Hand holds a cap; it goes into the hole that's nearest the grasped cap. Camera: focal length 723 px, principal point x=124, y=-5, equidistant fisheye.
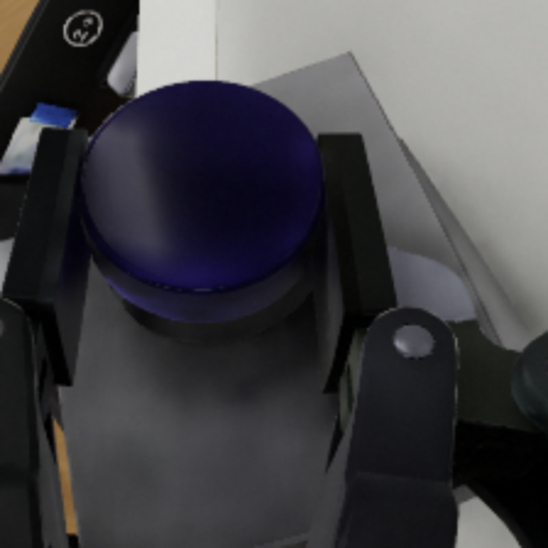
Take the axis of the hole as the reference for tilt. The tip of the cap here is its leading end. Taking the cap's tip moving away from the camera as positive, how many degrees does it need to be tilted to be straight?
-9°
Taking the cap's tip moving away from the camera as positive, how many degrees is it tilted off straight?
9°
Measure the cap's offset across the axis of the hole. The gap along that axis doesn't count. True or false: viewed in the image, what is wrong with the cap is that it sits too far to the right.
False
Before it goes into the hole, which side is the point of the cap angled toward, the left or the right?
It's angled toward the left.
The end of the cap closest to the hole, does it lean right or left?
It leans left.
